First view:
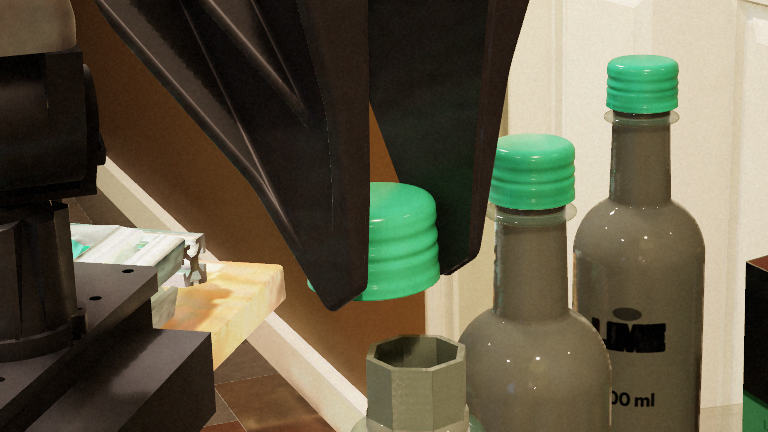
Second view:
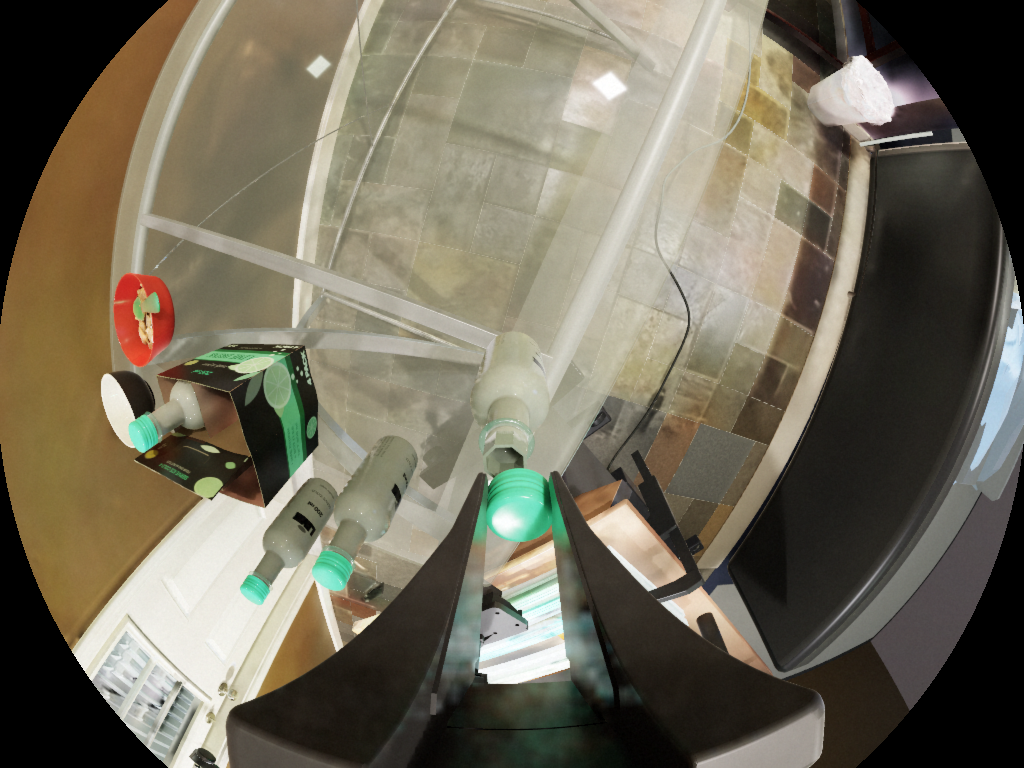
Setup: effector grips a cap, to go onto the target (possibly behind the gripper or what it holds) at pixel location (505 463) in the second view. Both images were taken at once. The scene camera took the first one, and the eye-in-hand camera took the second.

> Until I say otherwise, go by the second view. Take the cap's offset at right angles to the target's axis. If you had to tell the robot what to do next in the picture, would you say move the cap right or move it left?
I'd say move it left.
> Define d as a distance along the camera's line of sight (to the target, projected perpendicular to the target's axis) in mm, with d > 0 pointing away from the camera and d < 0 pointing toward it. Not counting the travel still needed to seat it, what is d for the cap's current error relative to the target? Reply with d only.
4
